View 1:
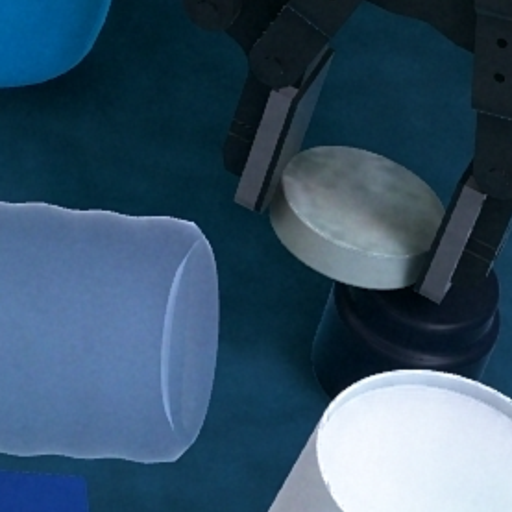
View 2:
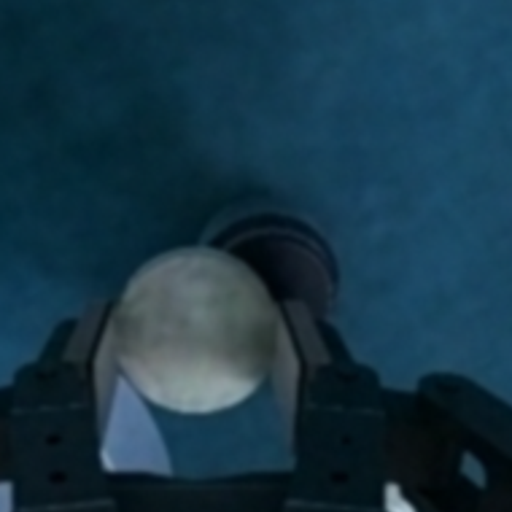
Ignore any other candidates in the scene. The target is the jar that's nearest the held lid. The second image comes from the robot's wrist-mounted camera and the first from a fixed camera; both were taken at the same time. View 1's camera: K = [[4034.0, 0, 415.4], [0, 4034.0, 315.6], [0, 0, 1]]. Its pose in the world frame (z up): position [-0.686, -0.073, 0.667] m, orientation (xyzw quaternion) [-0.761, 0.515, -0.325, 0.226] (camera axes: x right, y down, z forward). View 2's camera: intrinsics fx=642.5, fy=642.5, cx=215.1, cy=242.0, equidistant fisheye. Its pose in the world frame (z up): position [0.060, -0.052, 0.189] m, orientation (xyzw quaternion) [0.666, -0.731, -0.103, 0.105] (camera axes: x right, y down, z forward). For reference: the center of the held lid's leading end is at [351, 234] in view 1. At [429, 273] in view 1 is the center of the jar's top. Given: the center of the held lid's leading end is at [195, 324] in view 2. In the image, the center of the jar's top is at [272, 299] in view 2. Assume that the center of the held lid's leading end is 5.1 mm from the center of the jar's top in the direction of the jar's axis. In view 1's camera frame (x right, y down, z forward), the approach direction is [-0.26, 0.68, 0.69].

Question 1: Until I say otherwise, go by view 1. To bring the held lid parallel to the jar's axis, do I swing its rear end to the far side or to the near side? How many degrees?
Near side, 8 degrees

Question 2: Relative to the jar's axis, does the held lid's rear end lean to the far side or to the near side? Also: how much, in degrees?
Far side, 8 degrees

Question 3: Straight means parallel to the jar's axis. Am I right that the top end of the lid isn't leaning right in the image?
No

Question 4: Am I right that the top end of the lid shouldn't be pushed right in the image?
Yes

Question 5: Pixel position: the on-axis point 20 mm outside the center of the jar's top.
[453, 213]

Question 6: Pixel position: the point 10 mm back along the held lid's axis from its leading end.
[365, 200]

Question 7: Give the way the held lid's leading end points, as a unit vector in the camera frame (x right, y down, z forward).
[-0.32, 0.75, 0.58]

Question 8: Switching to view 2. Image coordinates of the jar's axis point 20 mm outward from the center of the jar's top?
[280, 332]

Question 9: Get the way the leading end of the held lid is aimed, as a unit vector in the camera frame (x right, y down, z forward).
[-0.03, -0.15, 0.99]

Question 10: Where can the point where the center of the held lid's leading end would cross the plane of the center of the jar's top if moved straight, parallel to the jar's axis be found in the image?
[196, 316]

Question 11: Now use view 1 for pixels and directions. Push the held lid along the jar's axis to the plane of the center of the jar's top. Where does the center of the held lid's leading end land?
[345, 249]

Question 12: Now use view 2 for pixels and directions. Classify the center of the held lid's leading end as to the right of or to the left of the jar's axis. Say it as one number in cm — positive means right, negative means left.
-2.01

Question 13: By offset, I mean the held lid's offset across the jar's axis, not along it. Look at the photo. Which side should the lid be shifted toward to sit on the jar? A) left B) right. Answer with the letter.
B
